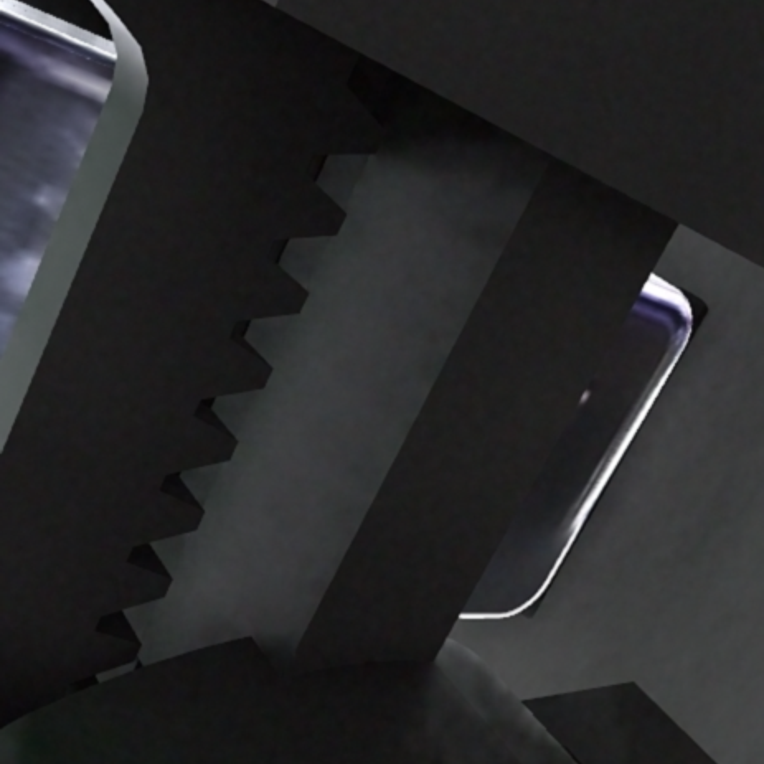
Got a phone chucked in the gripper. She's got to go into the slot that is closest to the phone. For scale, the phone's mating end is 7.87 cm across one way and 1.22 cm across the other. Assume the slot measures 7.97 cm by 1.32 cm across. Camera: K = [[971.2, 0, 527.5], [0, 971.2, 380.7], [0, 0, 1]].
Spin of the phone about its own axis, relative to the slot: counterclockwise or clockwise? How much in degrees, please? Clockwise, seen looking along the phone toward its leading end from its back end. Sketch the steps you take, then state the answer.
Across its leading end, its midline runs from (525, 585) to (679, 315)
Matched to the slot, that would run from (526, 586) to (679, 314)
So it's rolled about 0°
Final answer: 0°

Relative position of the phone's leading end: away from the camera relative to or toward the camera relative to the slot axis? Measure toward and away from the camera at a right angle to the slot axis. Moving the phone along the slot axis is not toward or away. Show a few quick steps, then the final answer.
Leading end at (599, 455), slot at (597, 454)
Gap along the axis ≈ 1.9 mm
Pushed straight in, it lands at (605, 456)
Its miss has a component of 8.4 px toward the camera
Scale that way ≈ 3.64 px/mm
Offset = 8.4 / 3.64 = 2.3 mm
Final answer: toward

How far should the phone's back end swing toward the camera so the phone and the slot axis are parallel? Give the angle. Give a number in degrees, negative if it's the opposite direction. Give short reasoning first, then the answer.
If it were straight, the phone would be seen about 39° from end-on
It's seen about 39° from end-on
Its back end leans 39 - 39 = 0°
Final answer: 0
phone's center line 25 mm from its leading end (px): (519, 440)
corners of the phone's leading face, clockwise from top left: (660, 302), (699, 327), (541, 602), (510, 569)
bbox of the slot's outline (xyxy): [496, 278, 711, 622]
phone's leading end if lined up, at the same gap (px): (591, 453)
